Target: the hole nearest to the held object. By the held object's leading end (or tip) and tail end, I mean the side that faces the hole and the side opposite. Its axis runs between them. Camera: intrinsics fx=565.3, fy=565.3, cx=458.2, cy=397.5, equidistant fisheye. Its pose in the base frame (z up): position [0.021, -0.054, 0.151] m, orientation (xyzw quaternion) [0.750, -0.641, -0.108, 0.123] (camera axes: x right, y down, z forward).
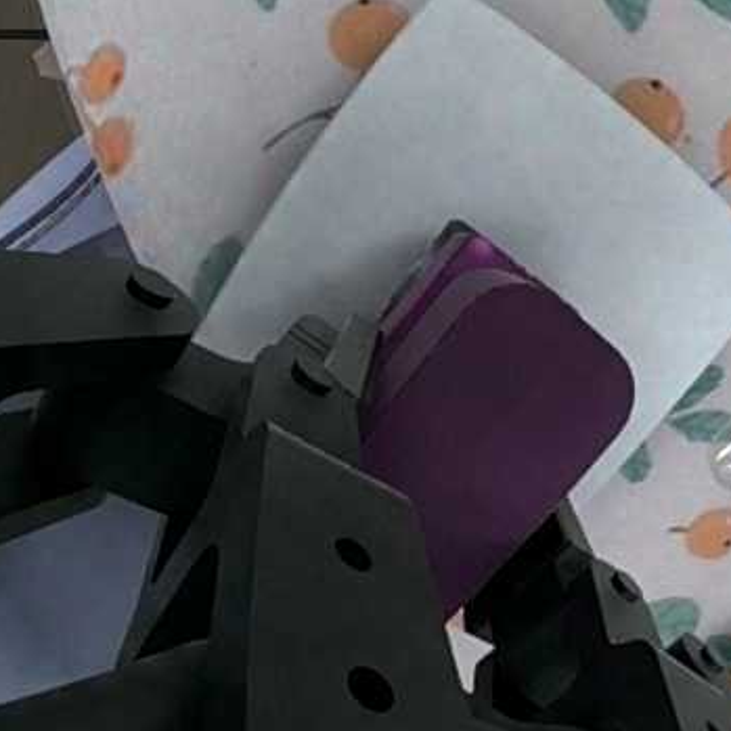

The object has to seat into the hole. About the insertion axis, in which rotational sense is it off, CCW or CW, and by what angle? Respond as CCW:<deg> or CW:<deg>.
CW:2

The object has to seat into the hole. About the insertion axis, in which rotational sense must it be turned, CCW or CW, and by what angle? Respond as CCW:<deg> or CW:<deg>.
CCW:2

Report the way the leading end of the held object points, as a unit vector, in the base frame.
[-0.04, 0.13, -0.99]

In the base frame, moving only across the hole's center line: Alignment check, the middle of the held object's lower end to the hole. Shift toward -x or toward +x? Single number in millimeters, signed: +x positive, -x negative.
0.5

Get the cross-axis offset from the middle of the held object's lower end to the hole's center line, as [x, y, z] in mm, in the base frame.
[0.5, -0.1, 0.0]

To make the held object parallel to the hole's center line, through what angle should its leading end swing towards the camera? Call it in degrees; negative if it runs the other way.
2

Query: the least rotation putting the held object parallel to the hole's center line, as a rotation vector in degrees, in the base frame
[-8, -2, 0]

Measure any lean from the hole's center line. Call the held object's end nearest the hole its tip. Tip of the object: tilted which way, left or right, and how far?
7° to the left

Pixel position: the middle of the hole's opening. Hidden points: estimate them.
(426, 387)

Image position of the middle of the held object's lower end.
(423, 403)

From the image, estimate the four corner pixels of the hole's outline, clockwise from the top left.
(453, 214), (585, 316), (405, 531), (284, 451)

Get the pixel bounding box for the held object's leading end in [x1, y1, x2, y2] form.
[271, 227, 581, 551]

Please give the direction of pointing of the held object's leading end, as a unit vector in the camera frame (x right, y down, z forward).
[-0.13, -0.31, 0.94]

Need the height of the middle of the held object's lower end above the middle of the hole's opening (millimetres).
9.3

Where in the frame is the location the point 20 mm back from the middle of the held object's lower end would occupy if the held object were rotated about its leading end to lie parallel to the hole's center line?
(415, 443)

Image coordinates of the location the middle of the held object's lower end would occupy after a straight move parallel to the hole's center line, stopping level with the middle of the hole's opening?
(426, 389)

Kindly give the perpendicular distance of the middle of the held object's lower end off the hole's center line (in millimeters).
0.5
